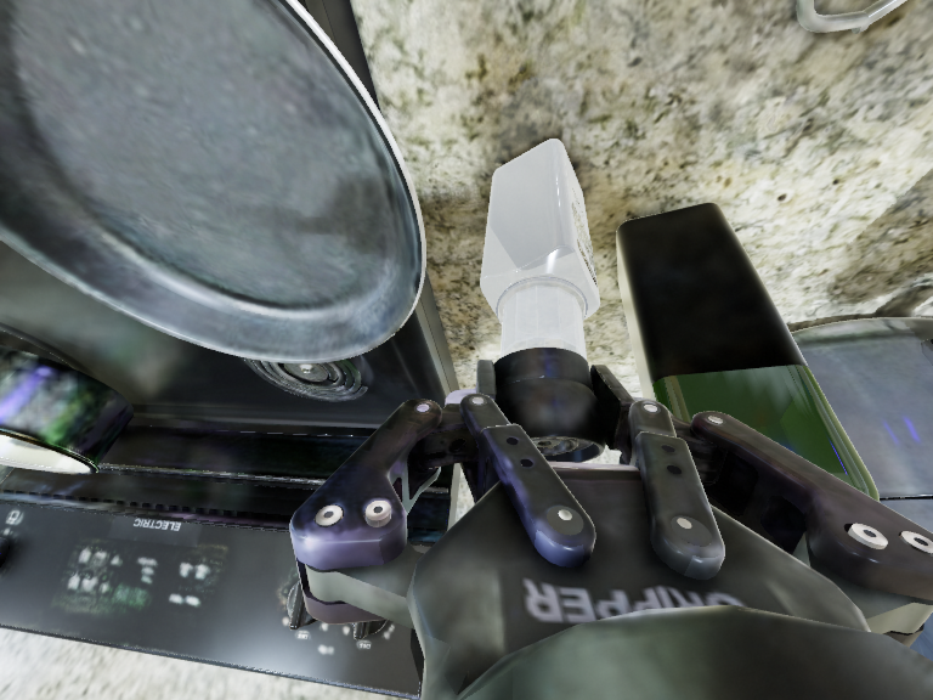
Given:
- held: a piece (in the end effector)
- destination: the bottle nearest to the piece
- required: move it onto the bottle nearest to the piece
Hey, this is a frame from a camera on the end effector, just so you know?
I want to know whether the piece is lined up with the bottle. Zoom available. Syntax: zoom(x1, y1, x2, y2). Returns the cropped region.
zoom(470, 310, 650, 490)
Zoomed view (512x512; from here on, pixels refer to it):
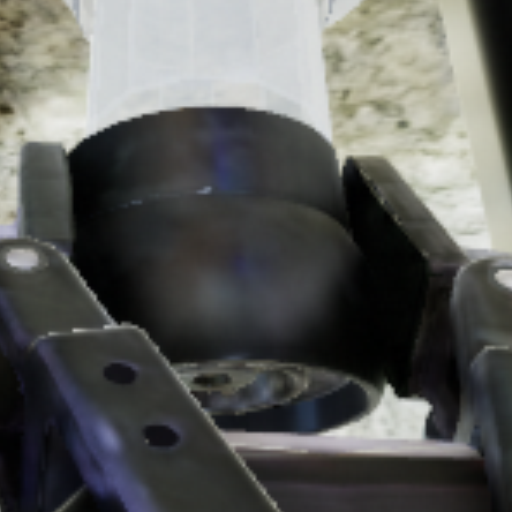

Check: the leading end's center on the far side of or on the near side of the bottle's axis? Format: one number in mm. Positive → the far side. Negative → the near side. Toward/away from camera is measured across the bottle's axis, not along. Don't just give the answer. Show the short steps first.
Leading end at x=193, y=178, bottle at x=203, y=149
Gap along the axis ≈ 4.8 mm
Pushed straight on, it lands at x=192, y=155
Its miss has a component of 5.7 px to the far side
Scale that way ≈ 3.34 px/mm
Offset = 5.7 / 3.34 = 1.7 mm
Answer: +1.7

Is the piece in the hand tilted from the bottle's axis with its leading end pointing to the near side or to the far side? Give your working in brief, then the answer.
If it were straight, the piece would be seen about 56° from end-on
It's seen about 63° from end-on
Its back end leans 63 - 56 = 7° to the far side, so its leading end points to the near side
Answer: Near side

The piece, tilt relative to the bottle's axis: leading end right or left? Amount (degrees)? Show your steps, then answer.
Leading end at x=193, y=178
30 mm back along its center line: x=209, y=350
If it were straight, that would be at x=195, y=343
The difference has a component of 13.7 px right
At about 6.67 px/mm, that's 13.7 / 6.67 = 2.1 mm
Its back end leans asin(2.1 / 30) = 4° that way, so its leading end points left
Answer: 4° left

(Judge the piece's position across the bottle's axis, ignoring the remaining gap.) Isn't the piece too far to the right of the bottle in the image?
No

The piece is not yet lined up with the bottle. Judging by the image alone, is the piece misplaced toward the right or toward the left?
Toward the left
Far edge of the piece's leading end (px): x=193, y=236
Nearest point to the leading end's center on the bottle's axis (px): x=204, y=172
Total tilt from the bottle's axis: 7°
